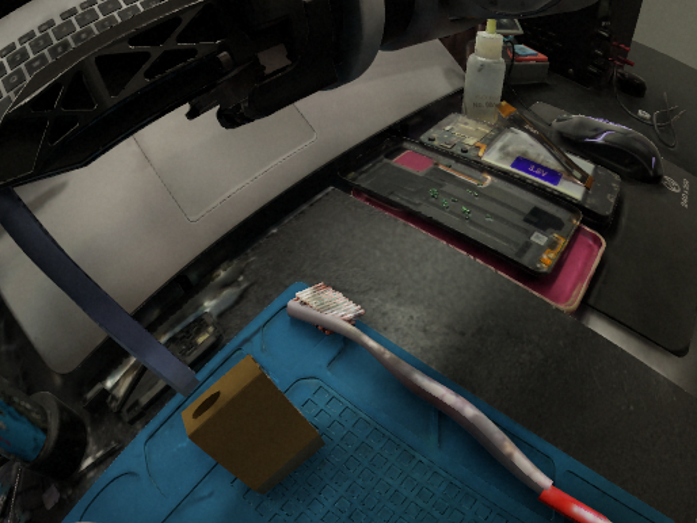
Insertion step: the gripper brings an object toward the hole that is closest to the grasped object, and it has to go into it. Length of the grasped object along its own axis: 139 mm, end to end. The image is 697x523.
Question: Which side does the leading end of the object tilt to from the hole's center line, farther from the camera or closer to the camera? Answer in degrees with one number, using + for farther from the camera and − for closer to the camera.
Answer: 3
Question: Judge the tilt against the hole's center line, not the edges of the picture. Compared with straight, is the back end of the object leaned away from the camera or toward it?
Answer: Toward the camera
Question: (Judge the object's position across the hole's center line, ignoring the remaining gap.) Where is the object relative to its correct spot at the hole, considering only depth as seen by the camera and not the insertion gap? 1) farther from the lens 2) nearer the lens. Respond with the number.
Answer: 2
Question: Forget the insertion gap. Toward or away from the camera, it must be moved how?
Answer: Away from the camera
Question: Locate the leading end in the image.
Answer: [192, 389]
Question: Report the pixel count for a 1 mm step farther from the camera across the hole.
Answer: 1.3
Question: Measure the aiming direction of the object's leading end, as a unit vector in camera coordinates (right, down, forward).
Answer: [0.39, 0.64, 0.66]
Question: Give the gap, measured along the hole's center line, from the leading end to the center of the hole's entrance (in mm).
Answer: 9.4 mm
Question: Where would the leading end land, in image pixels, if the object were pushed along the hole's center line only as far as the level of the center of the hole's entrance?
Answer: [209, 406]
